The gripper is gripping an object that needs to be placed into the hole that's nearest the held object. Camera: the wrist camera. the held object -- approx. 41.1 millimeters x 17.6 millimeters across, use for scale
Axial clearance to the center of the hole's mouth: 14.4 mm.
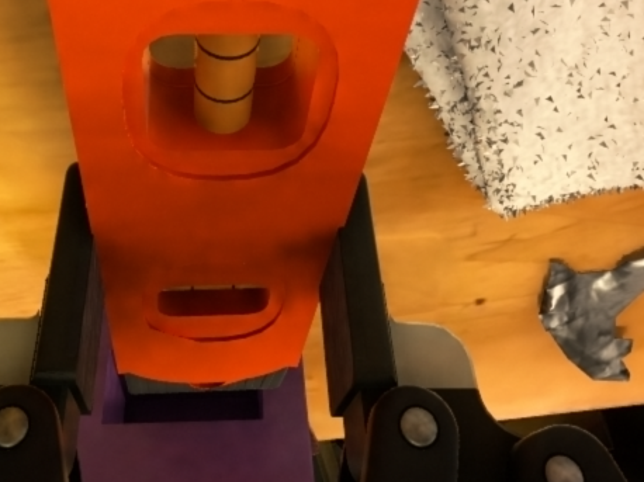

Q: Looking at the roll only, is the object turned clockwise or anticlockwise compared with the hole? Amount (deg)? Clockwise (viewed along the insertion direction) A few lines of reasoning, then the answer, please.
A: Across its leading end, its midline runs from (129, 379) to (277, 373)
Matched to the hole, that would run from (129, 377) to (278, 376)
So it's rolled about 2° anticlockwise
Final answer: anticlockwise, 2°
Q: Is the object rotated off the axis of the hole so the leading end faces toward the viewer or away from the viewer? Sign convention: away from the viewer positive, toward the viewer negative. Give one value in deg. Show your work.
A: If it were straight, the object would be seen about 23° from end-on
It's seen about 20° from end-on
Its rear end leans 23 - 20 = 3° toward the viewer, so its leading end points away from the viewer
Final answer: 3
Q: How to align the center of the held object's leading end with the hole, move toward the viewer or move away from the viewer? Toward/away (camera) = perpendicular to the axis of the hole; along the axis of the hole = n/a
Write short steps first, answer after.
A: Leading end at (204, 376), hole at (184, 383)
Gap along the axis ≈ 14.4 mm
Pushed straight in, it lands at (206, 397)
Its miss has a component of 18.0 px toward the viewer
Scale that way ≈ 3.49 px/mm
Offset = 18.0 / 3.49 = 5.2 mm
Final answer: away
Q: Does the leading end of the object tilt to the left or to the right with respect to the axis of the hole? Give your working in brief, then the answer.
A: Leading end at (204, 376)
50 mm back along its center line: (210, 291)
If it were straight, that would be at (195, 280)
The difference has a component of 13.1 px to the right
At about 4.68 px/mm, that's 13.1 / 4.68 = 2.8 mm
Its rear end leans asin(2.8 / 50) = 3° that way, so its leading end points to the left
Final answer: left
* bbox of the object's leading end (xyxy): [128, 358, 279, 396]
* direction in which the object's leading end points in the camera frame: [-0.06, 0.65, 0.76]
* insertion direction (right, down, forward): [0.01, 0.69, 0.73]
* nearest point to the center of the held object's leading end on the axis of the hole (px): (181, 361)
